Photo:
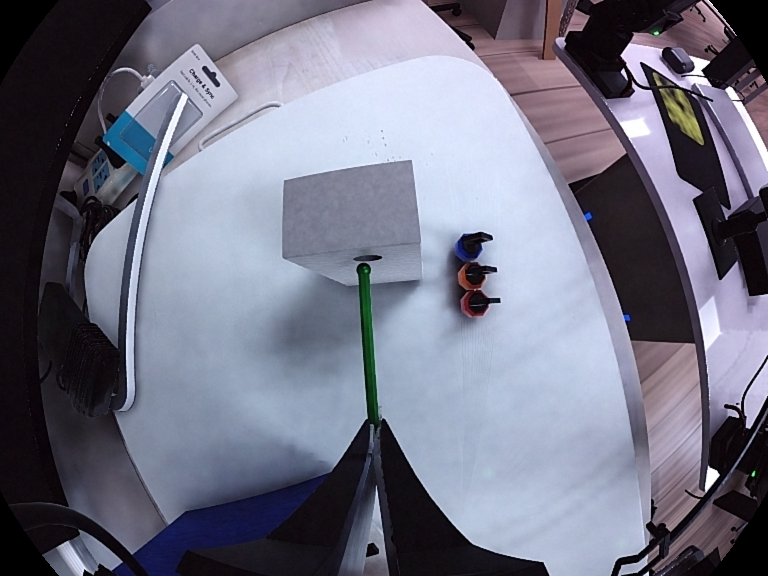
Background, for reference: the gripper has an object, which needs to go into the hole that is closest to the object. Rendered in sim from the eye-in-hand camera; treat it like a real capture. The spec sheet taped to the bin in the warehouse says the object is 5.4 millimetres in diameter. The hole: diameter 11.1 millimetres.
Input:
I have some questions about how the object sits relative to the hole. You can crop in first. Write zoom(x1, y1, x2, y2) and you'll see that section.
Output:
zoom(310, 230, 420, 340)
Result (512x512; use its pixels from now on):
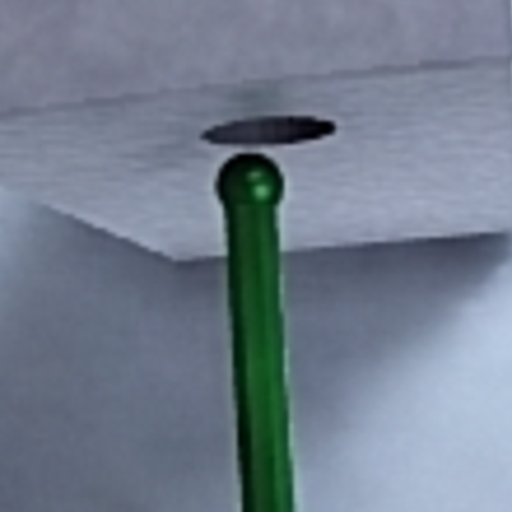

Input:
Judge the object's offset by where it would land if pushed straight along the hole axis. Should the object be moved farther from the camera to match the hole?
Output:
Yes

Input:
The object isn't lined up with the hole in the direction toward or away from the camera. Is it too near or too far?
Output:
Too near

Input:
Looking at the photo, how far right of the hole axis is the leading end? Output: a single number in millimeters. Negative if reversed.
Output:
-1.8

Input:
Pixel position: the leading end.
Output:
(248, 152)

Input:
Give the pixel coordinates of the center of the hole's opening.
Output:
(269, 132)

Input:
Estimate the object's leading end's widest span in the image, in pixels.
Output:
61 px

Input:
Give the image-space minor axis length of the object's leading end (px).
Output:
12 px

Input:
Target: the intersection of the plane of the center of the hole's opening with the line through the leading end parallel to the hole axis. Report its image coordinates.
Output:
(246, 123)

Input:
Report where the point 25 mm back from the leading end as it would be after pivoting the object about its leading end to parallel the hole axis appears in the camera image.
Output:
(269, 472)
